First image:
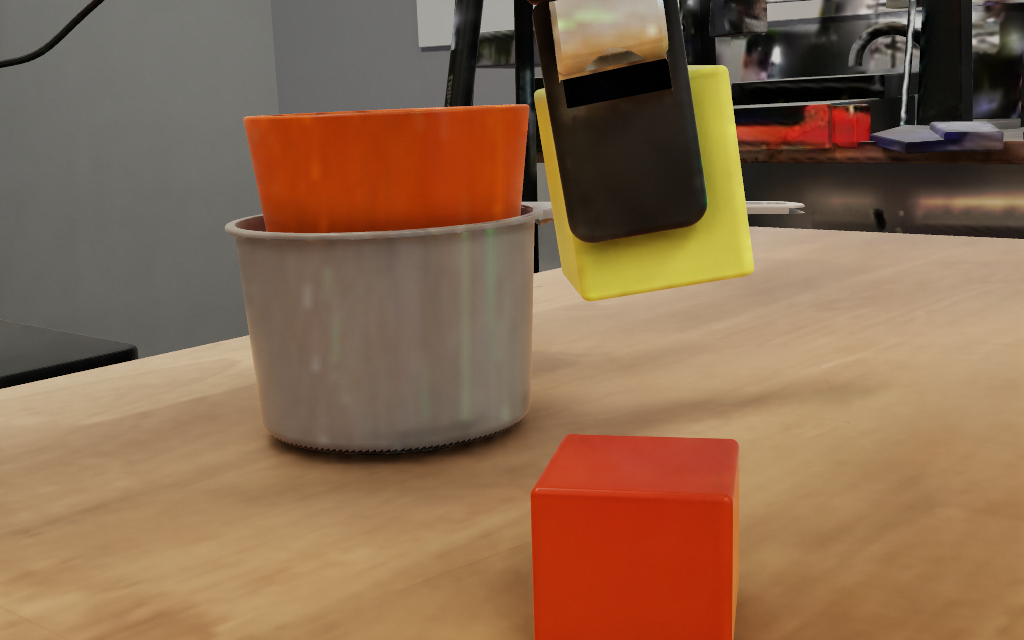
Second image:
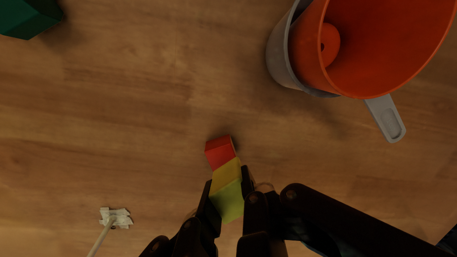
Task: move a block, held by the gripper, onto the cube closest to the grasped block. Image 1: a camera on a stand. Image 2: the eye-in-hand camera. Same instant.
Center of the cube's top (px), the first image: [639, 460]
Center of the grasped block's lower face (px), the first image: [652, 276]
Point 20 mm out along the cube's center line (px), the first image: [637, 347]
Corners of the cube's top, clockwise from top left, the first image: [562, 432], [738, 436], [732, 494], [528, 488]
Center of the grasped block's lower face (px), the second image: [231, 175]
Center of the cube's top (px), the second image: [221, 159]
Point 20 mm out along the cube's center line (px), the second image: [222, 169]
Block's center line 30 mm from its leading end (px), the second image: [231, 198]
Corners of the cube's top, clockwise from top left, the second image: [203, 152], [230, 142], [239, 165], [213, 174]
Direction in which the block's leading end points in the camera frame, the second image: [0.01, -0.24, 0.97]
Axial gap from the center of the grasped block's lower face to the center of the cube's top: 0.0308 m
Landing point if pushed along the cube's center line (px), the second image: [228, 158]
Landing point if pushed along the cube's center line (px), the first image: [656, 447]
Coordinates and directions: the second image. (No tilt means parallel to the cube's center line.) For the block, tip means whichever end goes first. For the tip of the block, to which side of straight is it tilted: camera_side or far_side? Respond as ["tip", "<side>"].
["tip", "far_side"]
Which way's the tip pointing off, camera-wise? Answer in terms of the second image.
Away from the camera.
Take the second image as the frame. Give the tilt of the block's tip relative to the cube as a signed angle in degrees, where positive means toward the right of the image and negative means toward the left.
+5°
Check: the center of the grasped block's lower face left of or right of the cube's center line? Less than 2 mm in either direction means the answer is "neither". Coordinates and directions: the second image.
Right
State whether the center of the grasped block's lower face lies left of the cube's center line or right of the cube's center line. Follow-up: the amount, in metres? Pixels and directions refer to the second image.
Right, 0.0084 m
